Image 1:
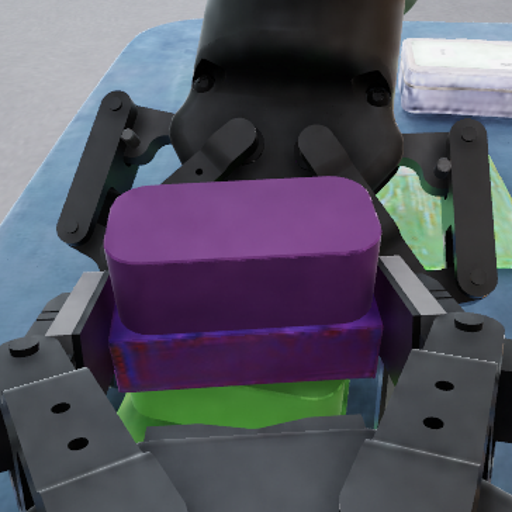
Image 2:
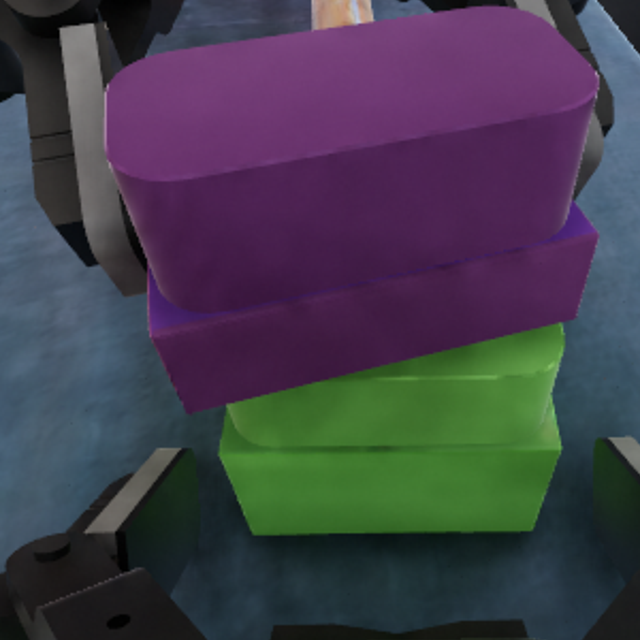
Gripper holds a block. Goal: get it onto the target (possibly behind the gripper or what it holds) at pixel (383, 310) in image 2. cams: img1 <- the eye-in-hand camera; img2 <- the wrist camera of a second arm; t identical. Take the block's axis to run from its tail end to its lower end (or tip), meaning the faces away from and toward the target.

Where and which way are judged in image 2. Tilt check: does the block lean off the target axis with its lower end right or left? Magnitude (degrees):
Left, 0.3 degrees
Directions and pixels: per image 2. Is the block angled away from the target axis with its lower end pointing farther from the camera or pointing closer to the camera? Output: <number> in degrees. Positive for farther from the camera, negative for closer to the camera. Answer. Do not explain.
-1.2
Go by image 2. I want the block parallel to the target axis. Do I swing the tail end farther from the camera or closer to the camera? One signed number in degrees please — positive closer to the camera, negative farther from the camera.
1.2
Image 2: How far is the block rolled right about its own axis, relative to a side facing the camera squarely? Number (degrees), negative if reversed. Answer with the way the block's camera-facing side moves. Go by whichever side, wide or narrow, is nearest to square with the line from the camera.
12.0
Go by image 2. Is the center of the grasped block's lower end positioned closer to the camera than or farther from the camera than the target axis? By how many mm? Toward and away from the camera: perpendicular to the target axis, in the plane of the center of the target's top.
Farther, 1 mm
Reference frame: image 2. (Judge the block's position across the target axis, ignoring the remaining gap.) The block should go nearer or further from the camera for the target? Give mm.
Nearer, 1 mm.
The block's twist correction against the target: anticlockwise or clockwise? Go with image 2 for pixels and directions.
The twist correction is clockwise.
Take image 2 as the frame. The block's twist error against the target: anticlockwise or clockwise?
The twist error is anticlockwise.
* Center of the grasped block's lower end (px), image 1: [245, 338]
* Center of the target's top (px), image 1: [236, 341]
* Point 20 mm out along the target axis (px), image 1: [234, 287]
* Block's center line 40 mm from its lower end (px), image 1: [241, 220]
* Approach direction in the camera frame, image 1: [0.01, 0.80, 0.60]
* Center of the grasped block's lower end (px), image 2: [367, 296]
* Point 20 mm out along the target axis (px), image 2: [380, 225]
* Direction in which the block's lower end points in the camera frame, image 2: [0.02, 0.68, 0.73]
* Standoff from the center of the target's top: 3 mm
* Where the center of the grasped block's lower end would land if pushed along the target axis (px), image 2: [368, 307]
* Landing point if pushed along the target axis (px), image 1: [245, 345]
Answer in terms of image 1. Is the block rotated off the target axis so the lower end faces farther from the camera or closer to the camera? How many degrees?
Farther, 1.1 degrees
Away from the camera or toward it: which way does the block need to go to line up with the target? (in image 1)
away
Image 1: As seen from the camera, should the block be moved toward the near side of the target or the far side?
far
